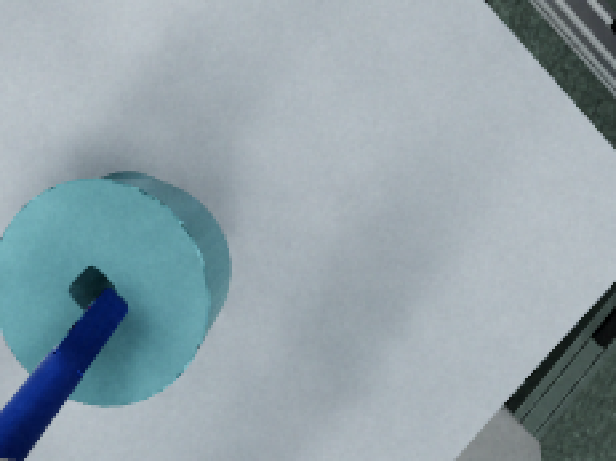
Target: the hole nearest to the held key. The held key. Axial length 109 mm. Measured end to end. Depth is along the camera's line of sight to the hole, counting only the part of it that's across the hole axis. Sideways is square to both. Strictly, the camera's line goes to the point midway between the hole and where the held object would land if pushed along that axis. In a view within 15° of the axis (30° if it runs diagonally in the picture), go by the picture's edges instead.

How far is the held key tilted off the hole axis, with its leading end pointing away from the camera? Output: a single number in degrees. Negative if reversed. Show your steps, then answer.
Leading end at (113, 301)
30 mm back along its center line: (59, 372)
If it were straight, that would be at (76, 326)
The difference has a component of 41.7 px farther from the camera
At about 4.25 px/mm, that's 41.7 / 4.25 = 9.8 mm
Its rear end leans asin(9.8 / 30) = 19° that way, so its leading end points closer to the camera
So: -19

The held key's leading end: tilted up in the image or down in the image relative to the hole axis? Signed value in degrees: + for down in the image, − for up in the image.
-13

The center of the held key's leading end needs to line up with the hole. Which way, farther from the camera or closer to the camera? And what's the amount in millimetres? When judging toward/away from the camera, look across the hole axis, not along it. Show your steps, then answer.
Leading end at (113, 301), hole at (92, 291)
Gap along the axis ≈ 2.4 mm
Pushed straight in, it lands at (116, 300)
Its miss has a component of 15.8 px closer to the camera
Scale that way ≈ 3.6 px/mm
Offset = 15.8 / 3.6 = 4.4 mm
So: farther, 4.4 mm
